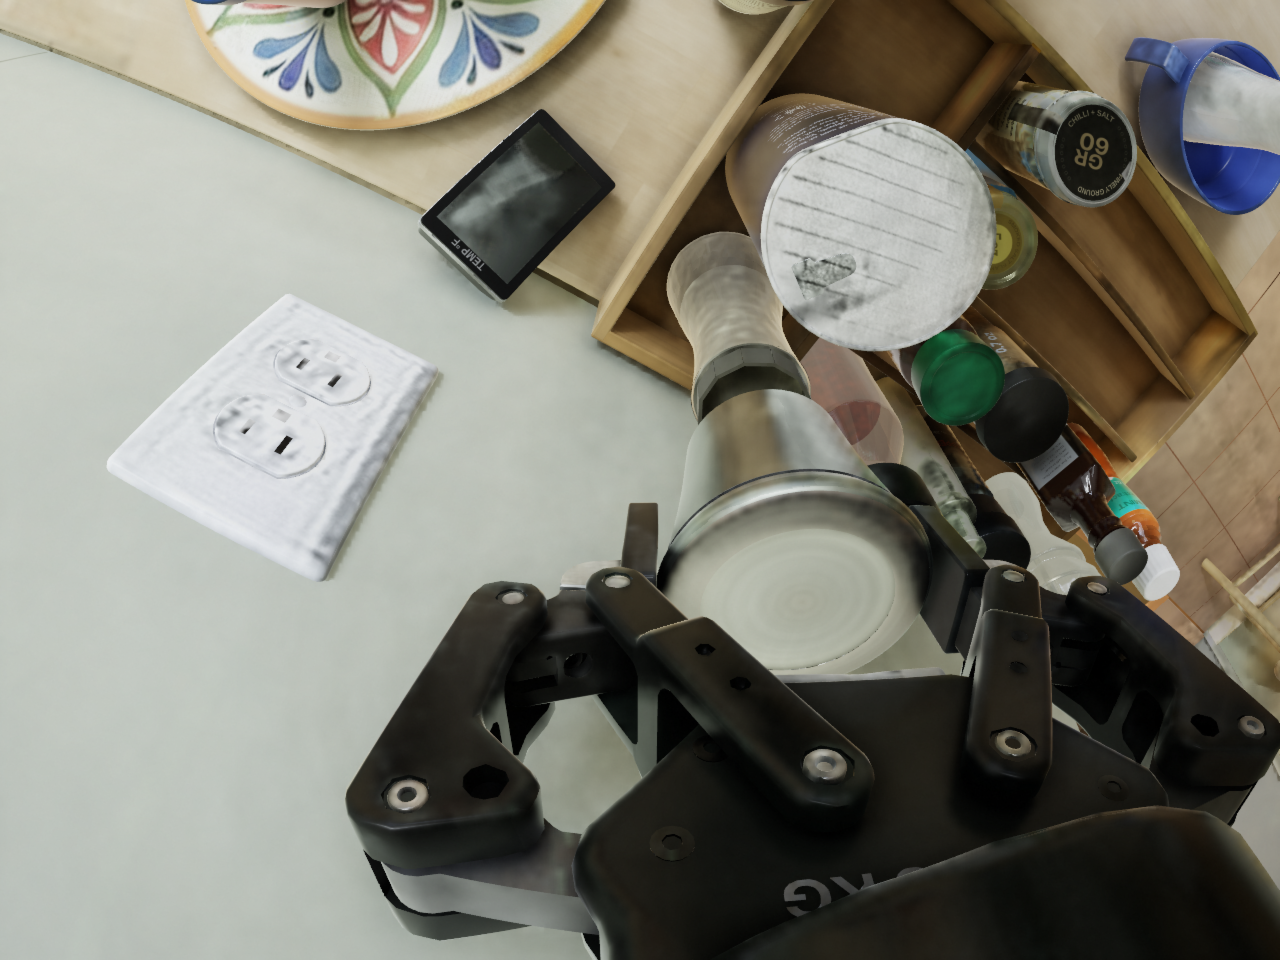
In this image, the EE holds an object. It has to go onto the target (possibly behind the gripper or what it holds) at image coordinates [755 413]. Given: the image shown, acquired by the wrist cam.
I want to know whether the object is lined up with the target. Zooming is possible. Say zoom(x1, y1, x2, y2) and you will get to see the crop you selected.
zoom(580, 140, 1070, 630)
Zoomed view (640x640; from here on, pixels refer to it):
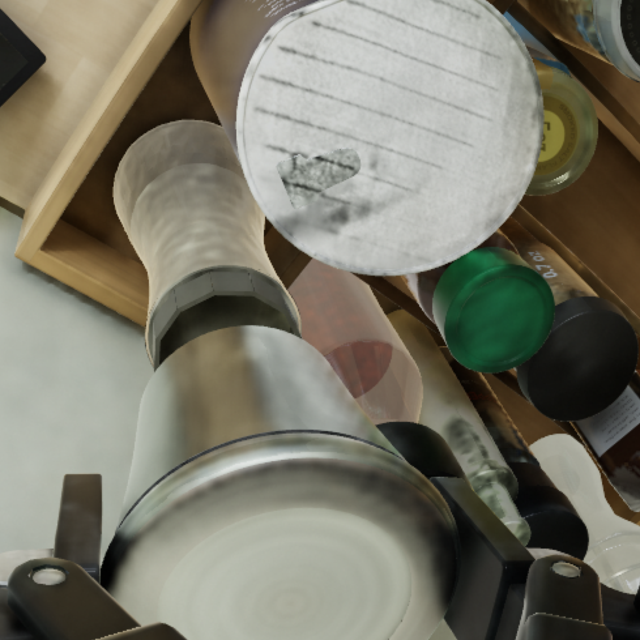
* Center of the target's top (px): (228, 357)
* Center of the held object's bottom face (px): (241, 418)
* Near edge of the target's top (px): (213, 291)
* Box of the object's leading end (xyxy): [138, 325, 343, 501]
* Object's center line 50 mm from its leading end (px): (276, 565)
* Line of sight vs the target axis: 32 deg
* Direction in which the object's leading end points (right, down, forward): [0.03, -0.56, 0.83]
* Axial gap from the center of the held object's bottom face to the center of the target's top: 49.9 mm
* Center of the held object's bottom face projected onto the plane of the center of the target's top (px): (219, 315)
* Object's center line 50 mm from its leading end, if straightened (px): (273, 574)

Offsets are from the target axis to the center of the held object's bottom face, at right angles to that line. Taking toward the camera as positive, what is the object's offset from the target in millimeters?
14.1 mm

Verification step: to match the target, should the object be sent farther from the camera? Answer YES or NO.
YES

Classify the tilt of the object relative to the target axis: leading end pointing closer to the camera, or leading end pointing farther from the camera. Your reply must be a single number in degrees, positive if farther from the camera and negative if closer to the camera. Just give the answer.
2

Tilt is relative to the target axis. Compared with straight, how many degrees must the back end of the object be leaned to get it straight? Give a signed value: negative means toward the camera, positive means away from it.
+2°

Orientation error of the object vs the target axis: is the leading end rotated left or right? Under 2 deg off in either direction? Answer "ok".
ok
